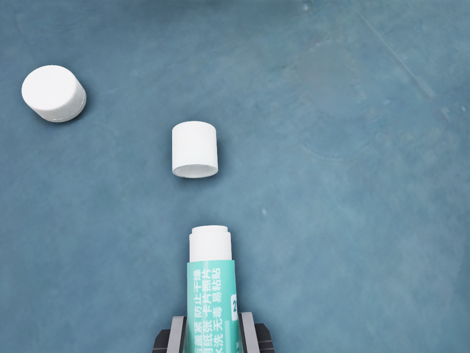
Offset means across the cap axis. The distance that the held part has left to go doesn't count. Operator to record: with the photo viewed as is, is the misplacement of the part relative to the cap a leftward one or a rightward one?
Rightward
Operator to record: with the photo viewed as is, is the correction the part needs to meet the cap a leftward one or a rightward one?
Leftward
